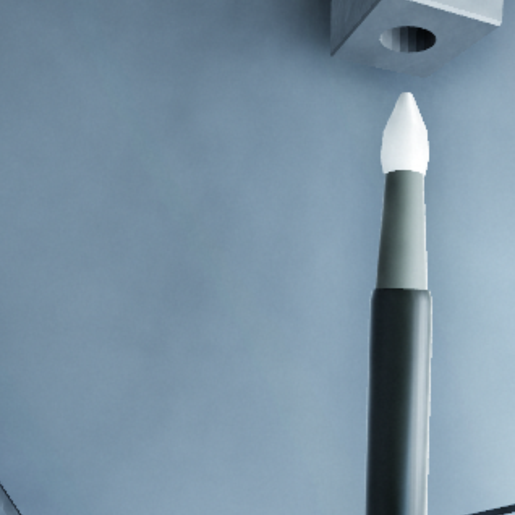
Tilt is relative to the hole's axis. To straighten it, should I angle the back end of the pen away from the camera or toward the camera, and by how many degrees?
Away from the camera, 4 degrees
